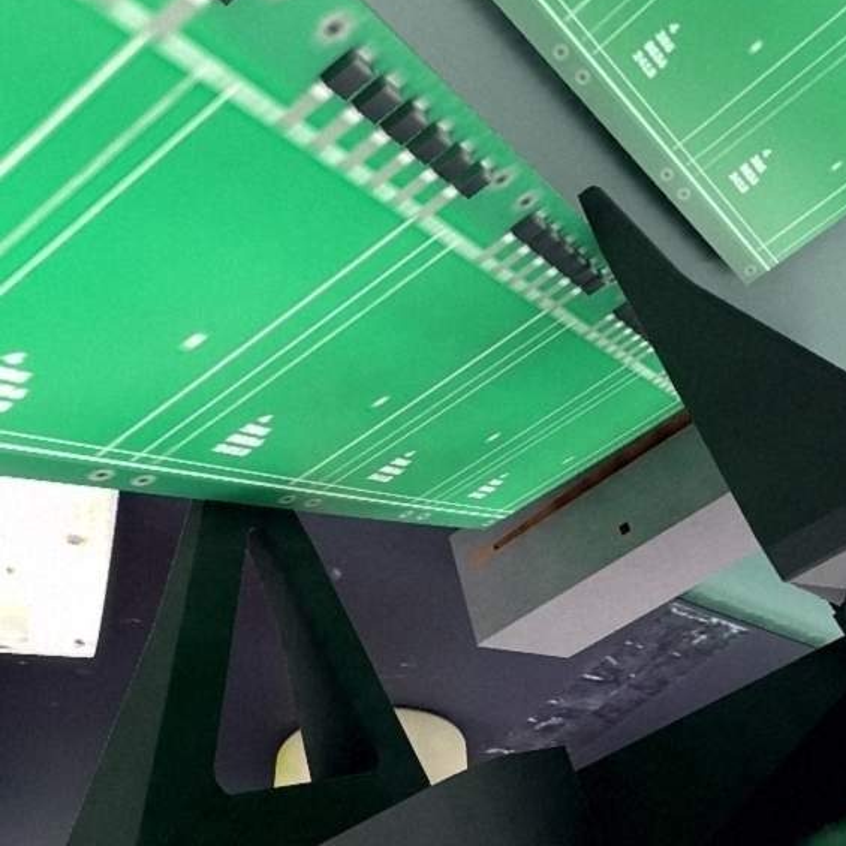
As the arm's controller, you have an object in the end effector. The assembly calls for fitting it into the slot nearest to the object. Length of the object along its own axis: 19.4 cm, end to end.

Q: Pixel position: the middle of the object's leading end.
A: (604, 453)
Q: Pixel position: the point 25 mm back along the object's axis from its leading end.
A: (566, 438)
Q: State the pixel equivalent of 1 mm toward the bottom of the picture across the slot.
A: 3.7
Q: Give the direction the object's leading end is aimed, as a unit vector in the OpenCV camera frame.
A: [0.40, 0.18, 0.90]
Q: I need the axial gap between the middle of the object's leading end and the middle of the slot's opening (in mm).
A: 5.7
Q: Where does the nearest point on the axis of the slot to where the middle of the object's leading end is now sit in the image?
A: (591, 467)
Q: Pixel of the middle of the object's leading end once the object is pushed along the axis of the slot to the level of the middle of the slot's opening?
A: (616, 458)
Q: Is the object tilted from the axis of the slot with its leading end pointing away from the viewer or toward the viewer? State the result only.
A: away
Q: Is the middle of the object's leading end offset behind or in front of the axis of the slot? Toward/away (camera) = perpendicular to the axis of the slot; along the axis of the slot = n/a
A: in front
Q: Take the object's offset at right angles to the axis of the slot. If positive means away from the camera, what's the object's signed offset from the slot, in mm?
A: -2.1 mm
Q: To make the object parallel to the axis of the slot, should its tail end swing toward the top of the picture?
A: yes
